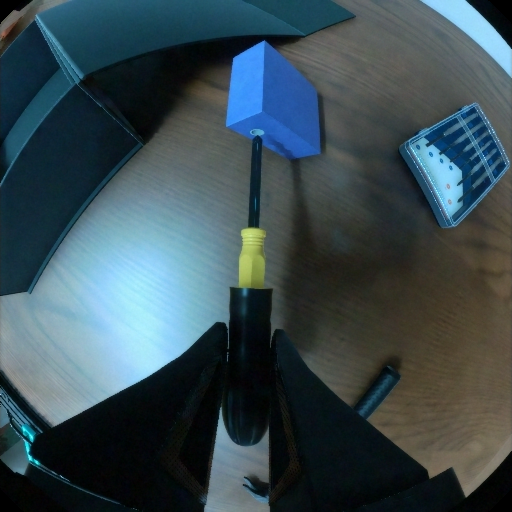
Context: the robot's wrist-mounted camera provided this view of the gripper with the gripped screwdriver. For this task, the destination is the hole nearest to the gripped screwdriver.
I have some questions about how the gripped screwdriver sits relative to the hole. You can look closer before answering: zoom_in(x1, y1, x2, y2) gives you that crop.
zoom_in(200, 90, 310, 200)
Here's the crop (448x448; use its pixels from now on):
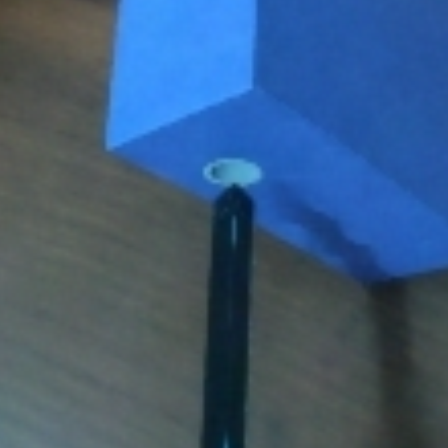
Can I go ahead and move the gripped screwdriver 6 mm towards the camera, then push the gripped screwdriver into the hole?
No. That move goes the wrong way. Tilt the gripped screwdriver's back end 8 deg away from the camera, pivoting on its leading end. Move the gripped screwdriver 6 mm away from the camera. Then push it straight in.
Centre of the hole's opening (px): (232, 173)
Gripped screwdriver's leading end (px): (234, 185)
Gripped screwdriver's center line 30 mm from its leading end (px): (225, 415)
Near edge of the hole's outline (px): (233, 162)
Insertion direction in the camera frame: [0.04, -1.00, -0.03]
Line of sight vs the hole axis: 62 deg
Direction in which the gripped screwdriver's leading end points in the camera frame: [0.04, -0.99, 0.10]
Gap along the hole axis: 5 mm
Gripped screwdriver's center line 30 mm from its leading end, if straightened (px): (225, 426)
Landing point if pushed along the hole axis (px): (236, 150)
